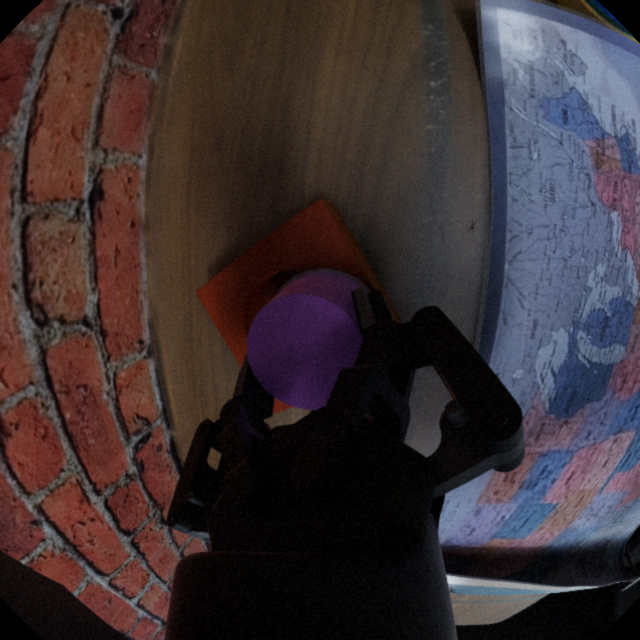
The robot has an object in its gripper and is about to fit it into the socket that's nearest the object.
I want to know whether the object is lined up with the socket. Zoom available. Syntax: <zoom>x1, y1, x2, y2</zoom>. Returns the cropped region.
<zoom>190, 170, 470, 450</zoom>
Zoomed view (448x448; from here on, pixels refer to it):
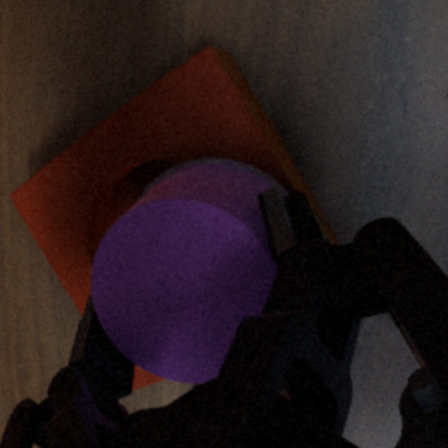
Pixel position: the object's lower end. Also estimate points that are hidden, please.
(215, 251)
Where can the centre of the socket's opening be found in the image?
(164, 250)
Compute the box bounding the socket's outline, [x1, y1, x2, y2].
[85, 160, 253, 330]
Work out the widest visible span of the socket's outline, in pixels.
180
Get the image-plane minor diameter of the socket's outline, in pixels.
157
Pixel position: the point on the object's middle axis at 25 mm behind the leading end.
(201, 270)
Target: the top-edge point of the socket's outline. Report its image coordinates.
(161, 160)
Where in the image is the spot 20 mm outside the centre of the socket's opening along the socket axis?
(145, 266)
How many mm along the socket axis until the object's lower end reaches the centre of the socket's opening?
5 mm
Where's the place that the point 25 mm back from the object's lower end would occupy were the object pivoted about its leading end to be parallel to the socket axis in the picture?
(196, 274)
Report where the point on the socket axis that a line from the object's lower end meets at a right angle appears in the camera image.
(159, 254)
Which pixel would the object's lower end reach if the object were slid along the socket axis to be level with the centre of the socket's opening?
(218, 247)
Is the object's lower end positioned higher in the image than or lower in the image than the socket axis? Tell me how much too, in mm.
4 mm higher
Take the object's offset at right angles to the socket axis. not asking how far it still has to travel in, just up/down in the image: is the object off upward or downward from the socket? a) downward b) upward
b
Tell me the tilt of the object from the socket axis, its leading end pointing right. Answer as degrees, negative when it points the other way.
-4
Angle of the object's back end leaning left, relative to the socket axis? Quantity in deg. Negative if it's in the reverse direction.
-4
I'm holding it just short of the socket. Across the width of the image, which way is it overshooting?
To the right.
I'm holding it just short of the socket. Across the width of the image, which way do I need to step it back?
To the left.
